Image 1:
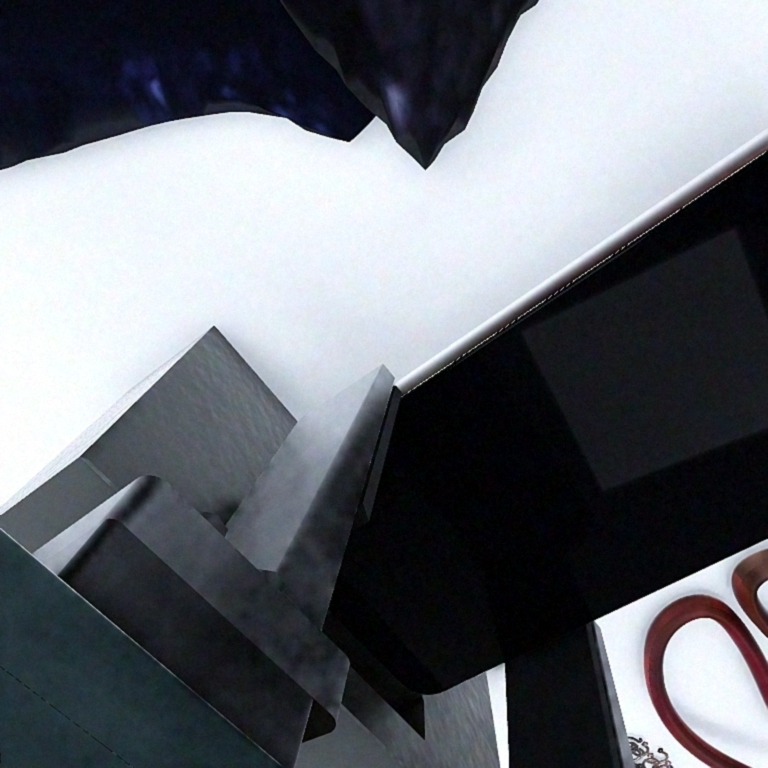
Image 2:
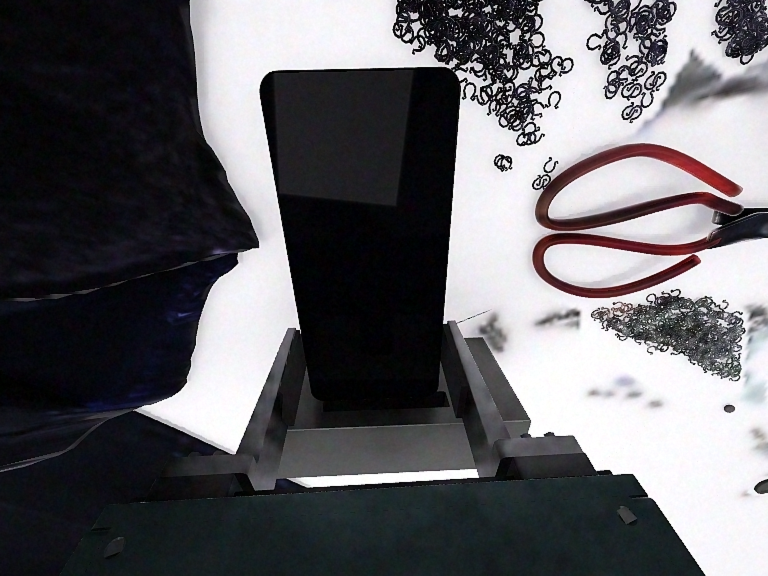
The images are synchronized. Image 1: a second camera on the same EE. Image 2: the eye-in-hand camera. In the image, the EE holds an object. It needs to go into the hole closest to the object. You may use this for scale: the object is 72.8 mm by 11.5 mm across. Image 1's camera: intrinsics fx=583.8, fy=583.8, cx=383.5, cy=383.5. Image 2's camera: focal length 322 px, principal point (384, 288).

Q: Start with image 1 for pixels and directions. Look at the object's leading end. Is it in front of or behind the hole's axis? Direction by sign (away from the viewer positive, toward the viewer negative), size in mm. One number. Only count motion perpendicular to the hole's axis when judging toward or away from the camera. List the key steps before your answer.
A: Image 1: leading end at (334, 598), hole at (339, 631)
Image 2: leading end at (375, 392), hole at (384, 401)
Let g be the gap along the axis, d the offset away from image 1's camera, and s the offset downward in image 1
s ≈ -7.7 mm
In image 1 it looks 2.1 mm out along the axis: 0.87 g + 0.5 d + 0.01 s = 2.1
In image 2 it looks -5.7 mm across the axis (right is positive): 0.53 d + 0.85 s = -5.7
Solving: g = 1.6 mm, d = 1.6 mm
So: +1.6

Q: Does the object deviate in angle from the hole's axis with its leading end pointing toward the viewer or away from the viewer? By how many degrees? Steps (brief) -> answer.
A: If it were straight, the object would be seen about 61° from end-on
It's seen about 58° from end-on
Its rear end leans 61 - 58 = 3° toward the viewer, so its leading end points away from the viewer
So: 3 degrees away

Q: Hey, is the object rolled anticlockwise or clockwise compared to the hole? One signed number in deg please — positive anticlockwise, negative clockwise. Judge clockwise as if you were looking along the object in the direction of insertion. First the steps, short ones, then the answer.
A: Across its leading end, its midline runs from (245, 507) to (413, 678)
Matched to the hole, that would run from (244, 509) to (413, 676)
So it's rolled about 1° clockwise
So: -1
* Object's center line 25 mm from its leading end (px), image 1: (413, 553)
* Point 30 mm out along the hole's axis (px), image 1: (440, 577)
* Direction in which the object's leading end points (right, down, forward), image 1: [-0.79, 0.54, 0.30]
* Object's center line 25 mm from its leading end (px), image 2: (373, 359)
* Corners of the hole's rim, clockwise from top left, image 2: (322, 395), (445, 391), (450, 407), (319, 412)
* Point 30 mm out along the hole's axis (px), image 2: (385, 359)
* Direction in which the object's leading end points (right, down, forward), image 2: [0.02, 0.89, 0.46]
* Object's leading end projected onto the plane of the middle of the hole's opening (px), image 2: (375, 394)
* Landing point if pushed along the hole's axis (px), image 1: (329, 600)

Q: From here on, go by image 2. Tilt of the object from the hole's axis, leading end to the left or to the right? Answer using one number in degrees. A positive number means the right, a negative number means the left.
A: +2

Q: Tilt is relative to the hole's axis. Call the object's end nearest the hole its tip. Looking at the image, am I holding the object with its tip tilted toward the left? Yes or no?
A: No
